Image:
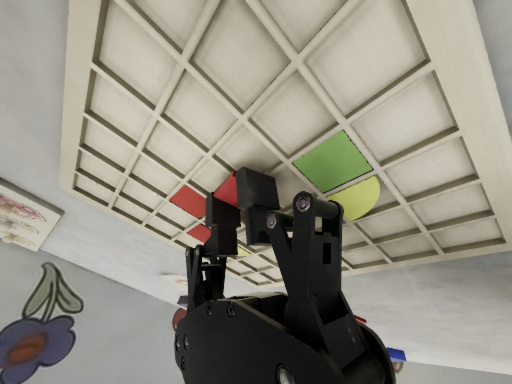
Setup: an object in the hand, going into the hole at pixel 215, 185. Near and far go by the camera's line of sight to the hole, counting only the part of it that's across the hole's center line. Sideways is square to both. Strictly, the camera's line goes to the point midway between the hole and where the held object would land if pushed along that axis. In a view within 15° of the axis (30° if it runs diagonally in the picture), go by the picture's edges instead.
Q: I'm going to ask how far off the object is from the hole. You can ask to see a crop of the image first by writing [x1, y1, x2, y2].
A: [170, 80, 410, 320]
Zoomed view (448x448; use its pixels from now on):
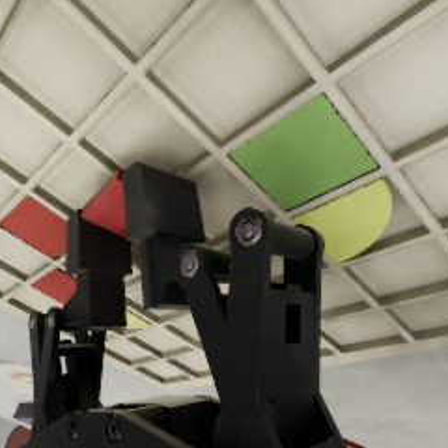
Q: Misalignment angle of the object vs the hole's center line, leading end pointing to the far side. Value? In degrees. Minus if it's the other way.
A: -8
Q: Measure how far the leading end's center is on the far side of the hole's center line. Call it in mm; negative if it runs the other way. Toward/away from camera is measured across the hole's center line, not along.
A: -12
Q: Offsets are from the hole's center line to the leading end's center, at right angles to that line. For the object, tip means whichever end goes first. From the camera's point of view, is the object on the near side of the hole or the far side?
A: The near side.
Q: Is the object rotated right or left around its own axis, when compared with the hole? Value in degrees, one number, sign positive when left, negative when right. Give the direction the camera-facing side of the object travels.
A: 8
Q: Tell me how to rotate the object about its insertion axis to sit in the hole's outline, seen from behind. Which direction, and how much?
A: Clockwise, 8 degrees
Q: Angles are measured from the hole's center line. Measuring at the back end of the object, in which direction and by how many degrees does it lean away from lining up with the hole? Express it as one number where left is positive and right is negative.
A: -8°
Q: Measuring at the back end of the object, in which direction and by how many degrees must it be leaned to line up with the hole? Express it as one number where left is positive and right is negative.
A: +8°
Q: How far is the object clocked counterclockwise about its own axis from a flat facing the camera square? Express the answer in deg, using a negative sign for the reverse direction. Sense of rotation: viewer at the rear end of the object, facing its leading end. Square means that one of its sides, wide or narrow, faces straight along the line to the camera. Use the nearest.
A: -26
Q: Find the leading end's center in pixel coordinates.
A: (137, 208)
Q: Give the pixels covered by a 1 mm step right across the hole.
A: 3.2
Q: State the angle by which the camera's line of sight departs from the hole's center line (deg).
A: 49°
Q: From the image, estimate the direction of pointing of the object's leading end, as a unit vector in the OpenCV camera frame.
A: [0.09, -0.82, 0.56]
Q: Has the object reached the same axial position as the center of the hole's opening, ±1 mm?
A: no
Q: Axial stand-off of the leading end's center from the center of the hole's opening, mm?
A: 7 mm
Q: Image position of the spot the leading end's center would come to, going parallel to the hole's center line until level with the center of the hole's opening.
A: (142, 192)
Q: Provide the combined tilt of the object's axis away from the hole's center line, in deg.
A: 11°
